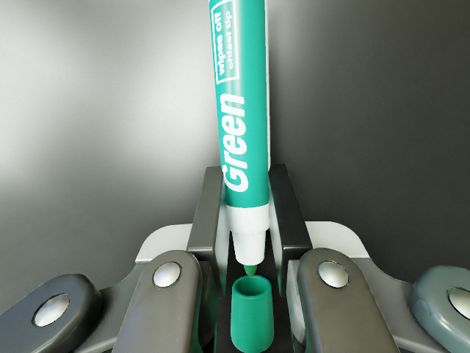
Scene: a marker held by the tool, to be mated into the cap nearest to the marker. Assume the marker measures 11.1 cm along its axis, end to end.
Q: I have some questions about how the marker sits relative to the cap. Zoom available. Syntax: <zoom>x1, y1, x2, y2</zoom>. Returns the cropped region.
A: <zoom>130, 153, 330, 353</zoom>
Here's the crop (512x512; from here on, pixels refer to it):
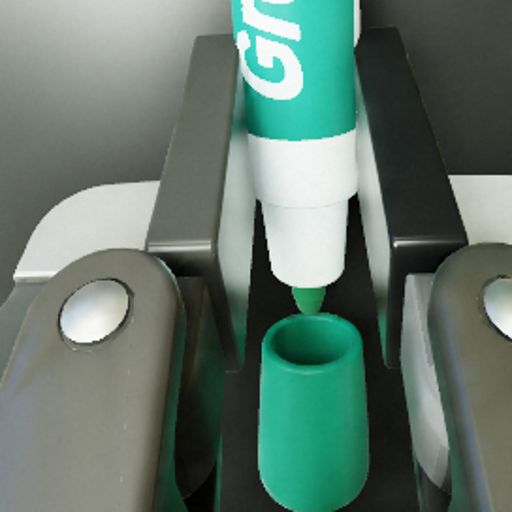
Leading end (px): [309, 308]
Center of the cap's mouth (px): [311, 339]
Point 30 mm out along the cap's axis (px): [298, 159]
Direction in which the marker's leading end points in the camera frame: [0.06, 0.98, 0.19]
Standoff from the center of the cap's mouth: 7.0 mm
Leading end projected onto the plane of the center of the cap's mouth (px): [312, 351]
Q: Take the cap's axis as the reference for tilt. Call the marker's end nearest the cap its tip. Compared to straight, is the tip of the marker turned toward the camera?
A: No
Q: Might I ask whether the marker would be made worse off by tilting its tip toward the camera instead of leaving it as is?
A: No
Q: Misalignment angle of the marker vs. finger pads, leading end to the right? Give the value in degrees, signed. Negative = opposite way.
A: 0
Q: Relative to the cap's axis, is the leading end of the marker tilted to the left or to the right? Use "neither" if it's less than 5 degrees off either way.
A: neither
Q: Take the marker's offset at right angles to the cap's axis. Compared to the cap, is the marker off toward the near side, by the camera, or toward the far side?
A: Toward the near side, 3.0 mm.
